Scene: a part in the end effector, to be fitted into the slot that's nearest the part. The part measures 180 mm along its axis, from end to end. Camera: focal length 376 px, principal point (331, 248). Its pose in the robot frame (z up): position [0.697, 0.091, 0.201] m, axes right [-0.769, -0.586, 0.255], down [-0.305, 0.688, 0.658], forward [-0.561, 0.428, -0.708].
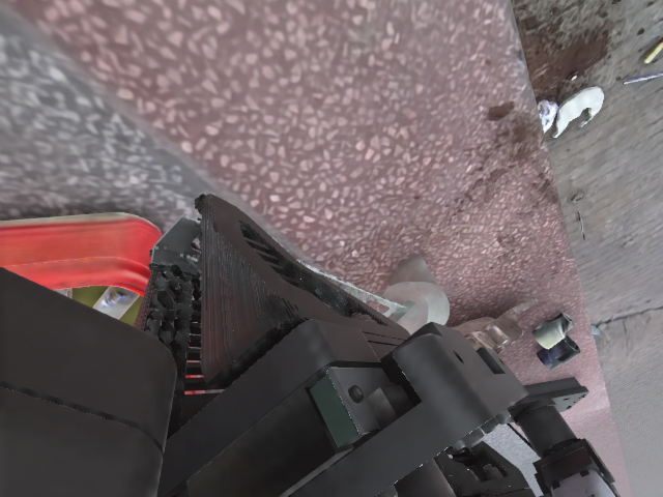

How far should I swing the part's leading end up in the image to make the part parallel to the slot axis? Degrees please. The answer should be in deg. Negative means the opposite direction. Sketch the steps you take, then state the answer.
Leading end at (393, 315)
50 mm back along its center line: (360, 303)
If it were straight, that would be at (350, 321)
The difference has a component of 16.1 px up in the image
At about 1.71 px/mm, that's 16.1 / 1.71 = 9.4 mm
Its tail end leans asin(9.4 / 50) = 11° that way, so its leading end points down in the image
So: 11

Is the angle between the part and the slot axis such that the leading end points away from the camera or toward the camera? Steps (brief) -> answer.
Leading end at (393, 315)
50 mm back along its center line: (360, 303)
If it were straight, that would be at (350, 321)
The difference has a component of 11.0 px toward the camera
At about 1.36 px/mm, that's 11.0 / 1.36 = 8.1 mm
Its tail end leans asin(8.1 / 50) = 9° that way, so its leading end points away from the camera
So: Away

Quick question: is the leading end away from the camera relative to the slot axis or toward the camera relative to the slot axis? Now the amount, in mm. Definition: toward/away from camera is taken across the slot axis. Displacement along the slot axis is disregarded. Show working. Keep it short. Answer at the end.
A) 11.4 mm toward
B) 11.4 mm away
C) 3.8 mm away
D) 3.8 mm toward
Leading end at (393, 315), slot at (402, 310)
Gap along the axis ≈ 6.9 mm
Pushed straight in, it lands at (398, 314)
Its miss has a component of 4.7 px away from the camera
Scale that way ≈ 1.24 px/mm
Offset = 4.7 / 1.24 = 3.8 mm
So: C

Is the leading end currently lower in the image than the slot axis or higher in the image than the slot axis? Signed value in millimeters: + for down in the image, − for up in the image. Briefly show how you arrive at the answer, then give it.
Leading end at (393, 315), slot at (402, 310)
Gap along the axis ≈ 6.9 mm
Pushed straight in, it lands at (398, 314)
Its miss has a component of 3.5 px down in the image
Scale that way ≈ 1.44 px/mm
Offset = 3.5 / 1.44 = 2.4 mm
So: 2.4

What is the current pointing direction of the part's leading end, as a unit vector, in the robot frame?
[-0.94, 0.23, -0.25]

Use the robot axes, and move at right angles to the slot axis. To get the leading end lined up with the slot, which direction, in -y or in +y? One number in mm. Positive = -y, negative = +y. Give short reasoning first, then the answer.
Move down in the image ≈ -2.4 mm, along [-0.29, 0.51, 0.81]
Move away from the camera ≈ -3.8 mm, along [0.17, 0.86, -0.48]
y: -2.4 × 0.51 + -3.8 × 0.86 = -4.5 mm
So: 4.5

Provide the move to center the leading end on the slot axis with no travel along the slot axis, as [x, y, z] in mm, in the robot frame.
[0.1, -4.5, -0.1]

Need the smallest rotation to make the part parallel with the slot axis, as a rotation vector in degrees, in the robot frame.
[-5, -5, 13]

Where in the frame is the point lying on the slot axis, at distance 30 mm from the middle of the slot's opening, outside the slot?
(379, 313)

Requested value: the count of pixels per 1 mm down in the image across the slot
1.4

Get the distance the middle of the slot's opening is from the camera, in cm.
27.4 cm

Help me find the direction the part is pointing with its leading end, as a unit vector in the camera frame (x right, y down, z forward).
[0.52, 0.28, 0.81]
